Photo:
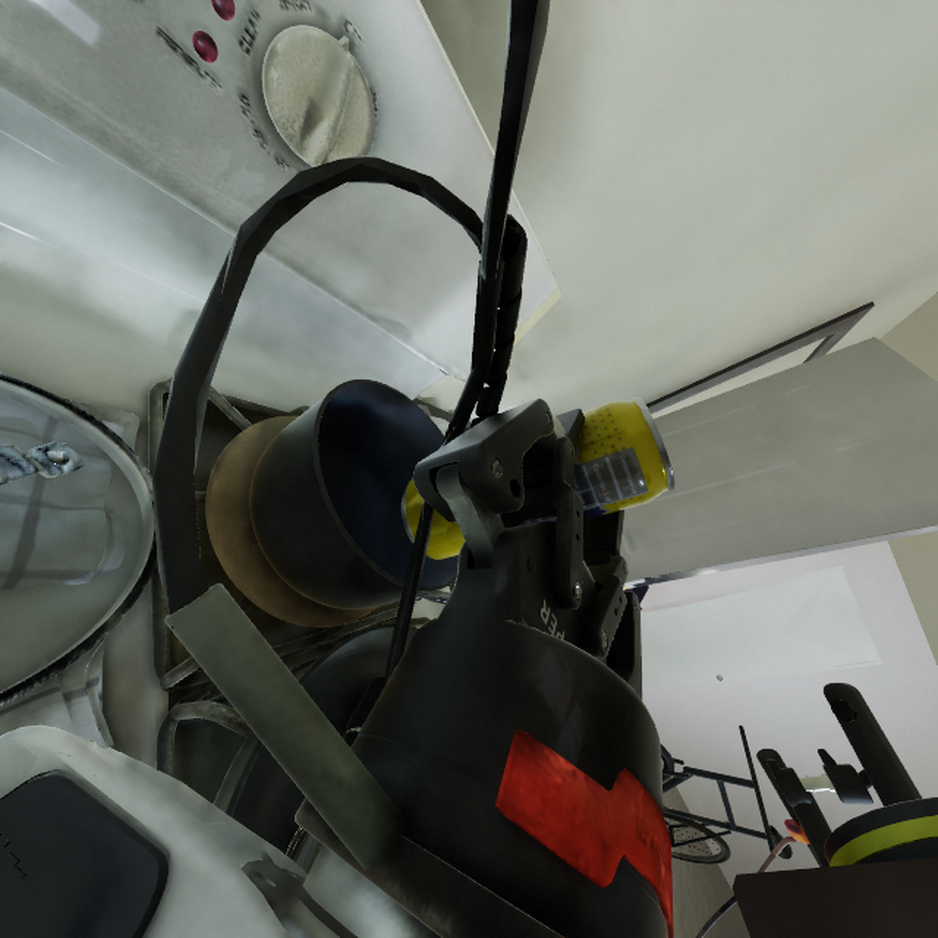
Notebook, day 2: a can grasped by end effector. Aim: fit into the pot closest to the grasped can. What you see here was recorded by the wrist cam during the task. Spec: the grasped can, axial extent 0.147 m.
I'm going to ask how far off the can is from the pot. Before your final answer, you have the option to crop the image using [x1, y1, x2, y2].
[220, 310, 800, 890]
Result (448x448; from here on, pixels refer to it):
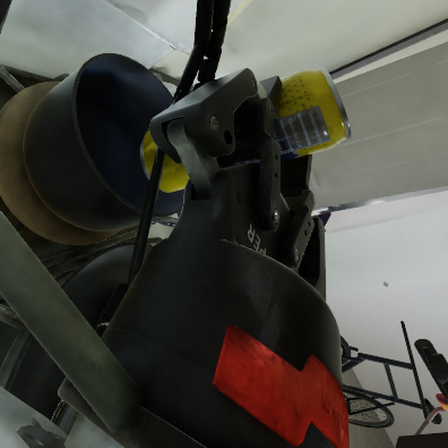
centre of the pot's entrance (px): [148, 129]
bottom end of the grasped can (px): [156, 161]
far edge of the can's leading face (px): [167, 154]
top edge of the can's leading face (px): [146, 136]
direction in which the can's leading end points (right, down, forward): [-0.88, 0.33, 0.35]
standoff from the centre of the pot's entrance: 10.6 mm
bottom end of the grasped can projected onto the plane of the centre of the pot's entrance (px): [147, 165]

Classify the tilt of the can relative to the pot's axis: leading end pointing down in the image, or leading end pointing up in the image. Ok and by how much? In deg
up, 5 degrees

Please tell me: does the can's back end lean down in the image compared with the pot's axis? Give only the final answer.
yes

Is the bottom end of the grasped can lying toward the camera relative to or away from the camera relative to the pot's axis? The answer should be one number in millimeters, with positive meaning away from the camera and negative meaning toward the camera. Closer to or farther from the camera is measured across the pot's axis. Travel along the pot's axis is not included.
-26.3

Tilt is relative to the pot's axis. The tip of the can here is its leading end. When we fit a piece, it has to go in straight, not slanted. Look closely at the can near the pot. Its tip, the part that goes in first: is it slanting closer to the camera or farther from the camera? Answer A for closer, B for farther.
A

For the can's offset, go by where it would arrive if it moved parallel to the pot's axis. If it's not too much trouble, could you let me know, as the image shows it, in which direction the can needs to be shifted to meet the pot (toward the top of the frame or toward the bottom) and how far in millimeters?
Toward the top of the frame, 29.7 mm

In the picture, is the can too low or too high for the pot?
It's too low in the picture.
